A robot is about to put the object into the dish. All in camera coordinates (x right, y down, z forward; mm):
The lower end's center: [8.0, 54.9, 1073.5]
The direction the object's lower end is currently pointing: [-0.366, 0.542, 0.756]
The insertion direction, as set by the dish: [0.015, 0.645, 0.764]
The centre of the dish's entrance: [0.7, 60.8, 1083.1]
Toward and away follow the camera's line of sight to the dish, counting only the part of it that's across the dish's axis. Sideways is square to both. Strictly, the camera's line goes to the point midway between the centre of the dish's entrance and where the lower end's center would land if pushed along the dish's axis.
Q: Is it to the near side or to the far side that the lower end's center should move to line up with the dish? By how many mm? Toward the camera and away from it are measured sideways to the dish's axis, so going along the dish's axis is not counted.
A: Far side, 2 mm
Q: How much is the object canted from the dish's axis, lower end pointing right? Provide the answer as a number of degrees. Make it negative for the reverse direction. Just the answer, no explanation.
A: -22
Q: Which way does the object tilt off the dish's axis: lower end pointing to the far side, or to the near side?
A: Far side
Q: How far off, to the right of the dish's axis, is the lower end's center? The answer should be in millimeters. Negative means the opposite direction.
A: 7
